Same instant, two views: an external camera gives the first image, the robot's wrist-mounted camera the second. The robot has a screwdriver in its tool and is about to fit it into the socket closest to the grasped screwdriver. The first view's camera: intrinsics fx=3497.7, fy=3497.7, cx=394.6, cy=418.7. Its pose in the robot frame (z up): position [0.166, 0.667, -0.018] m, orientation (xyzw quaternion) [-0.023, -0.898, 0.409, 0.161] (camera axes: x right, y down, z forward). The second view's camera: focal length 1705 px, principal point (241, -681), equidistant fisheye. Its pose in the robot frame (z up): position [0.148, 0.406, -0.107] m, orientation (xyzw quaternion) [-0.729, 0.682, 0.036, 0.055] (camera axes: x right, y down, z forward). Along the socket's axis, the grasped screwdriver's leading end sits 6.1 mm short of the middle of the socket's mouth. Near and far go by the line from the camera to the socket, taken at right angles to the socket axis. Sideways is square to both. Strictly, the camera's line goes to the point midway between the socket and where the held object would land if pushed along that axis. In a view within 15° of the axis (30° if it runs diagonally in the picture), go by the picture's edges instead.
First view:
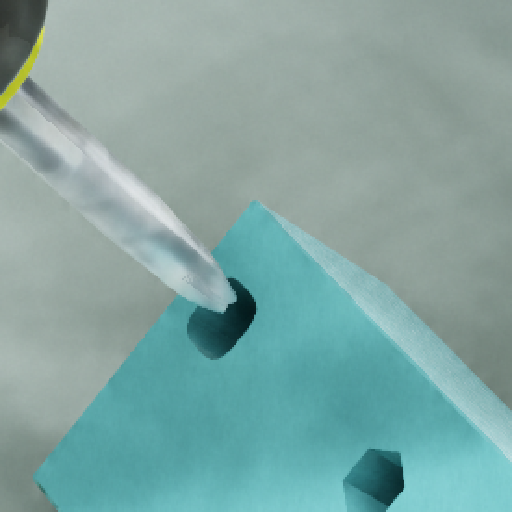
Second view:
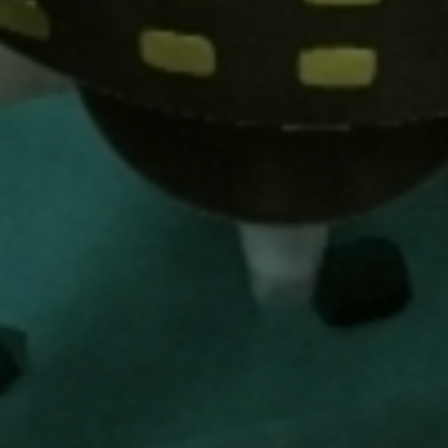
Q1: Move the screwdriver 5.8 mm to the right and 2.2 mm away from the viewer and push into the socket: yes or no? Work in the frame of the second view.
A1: No. Swing the screwdriver's tail end 8° to the left and 9° away from the viewer, pivoting on its leading end. Then make that move, and guide it straight in.
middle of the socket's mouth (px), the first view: (221, 318)
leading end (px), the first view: (226, 301)
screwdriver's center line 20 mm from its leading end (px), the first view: (94, 180)
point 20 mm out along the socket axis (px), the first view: (87, 237)
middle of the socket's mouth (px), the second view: (358, 281)
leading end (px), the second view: (282, 295)
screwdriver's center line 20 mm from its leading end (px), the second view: (283, 190)
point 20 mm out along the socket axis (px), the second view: (317, 157)
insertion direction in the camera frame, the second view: [0.19, 0.84, 0.50]
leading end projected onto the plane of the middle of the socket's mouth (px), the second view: (296, 328)
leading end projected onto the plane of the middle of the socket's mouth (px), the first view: (266, 325)
